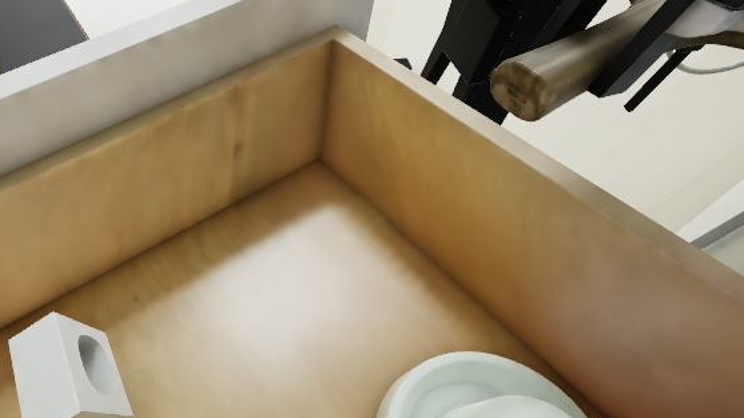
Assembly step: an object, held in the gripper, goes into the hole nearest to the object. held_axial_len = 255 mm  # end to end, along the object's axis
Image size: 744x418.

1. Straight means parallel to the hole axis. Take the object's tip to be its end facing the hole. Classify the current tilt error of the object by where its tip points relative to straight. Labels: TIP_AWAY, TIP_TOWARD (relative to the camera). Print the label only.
TIP_TOWARD

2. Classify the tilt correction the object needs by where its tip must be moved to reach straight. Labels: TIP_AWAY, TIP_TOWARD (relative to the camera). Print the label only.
TIP_AWAY

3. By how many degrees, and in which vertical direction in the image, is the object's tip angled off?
7° up

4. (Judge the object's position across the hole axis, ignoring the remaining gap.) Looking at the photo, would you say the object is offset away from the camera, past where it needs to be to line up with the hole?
Yes

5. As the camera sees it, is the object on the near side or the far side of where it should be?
the far side

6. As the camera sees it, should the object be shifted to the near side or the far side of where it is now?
the near side

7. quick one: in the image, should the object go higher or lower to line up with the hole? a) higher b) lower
b

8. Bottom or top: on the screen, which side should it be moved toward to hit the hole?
bottom

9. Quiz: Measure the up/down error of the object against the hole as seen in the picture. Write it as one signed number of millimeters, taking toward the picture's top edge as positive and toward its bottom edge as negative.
+2 mm
